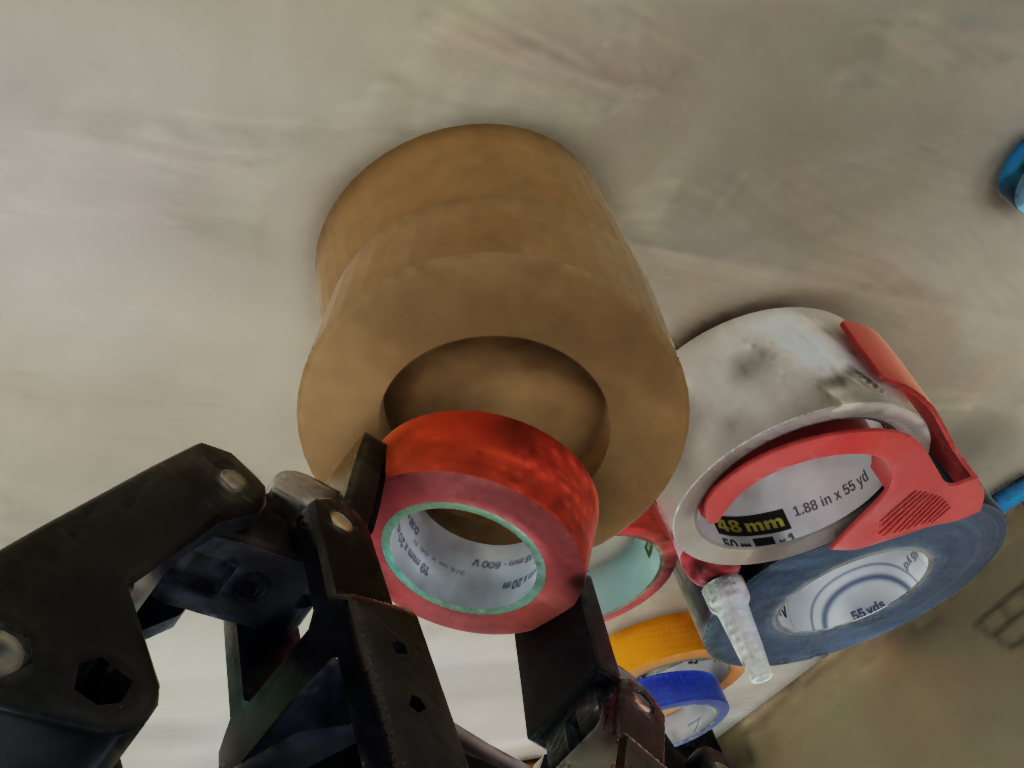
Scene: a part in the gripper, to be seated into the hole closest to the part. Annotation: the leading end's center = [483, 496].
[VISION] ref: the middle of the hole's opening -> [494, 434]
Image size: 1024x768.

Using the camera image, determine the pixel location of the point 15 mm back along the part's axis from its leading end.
[468, 546]
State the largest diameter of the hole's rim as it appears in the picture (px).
233 px
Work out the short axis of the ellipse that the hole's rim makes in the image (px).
183 px
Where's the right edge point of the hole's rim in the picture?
[610, 435]
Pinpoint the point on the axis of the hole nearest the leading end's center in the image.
[494, 457]
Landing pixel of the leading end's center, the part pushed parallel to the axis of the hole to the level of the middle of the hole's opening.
[483, 472]
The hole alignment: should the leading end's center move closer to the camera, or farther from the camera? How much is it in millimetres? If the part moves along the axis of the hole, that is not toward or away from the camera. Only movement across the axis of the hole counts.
closer, 11 mm
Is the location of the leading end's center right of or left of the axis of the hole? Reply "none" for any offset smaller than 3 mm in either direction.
none
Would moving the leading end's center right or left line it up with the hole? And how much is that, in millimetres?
right, 2 mm
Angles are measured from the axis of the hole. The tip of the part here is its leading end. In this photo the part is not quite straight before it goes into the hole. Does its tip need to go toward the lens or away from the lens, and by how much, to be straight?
Away from the lens, 5°
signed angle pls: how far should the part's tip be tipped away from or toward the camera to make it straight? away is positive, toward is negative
+5°
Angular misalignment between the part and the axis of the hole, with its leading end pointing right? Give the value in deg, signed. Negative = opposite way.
12
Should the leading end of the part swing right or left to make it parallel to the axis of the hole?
left
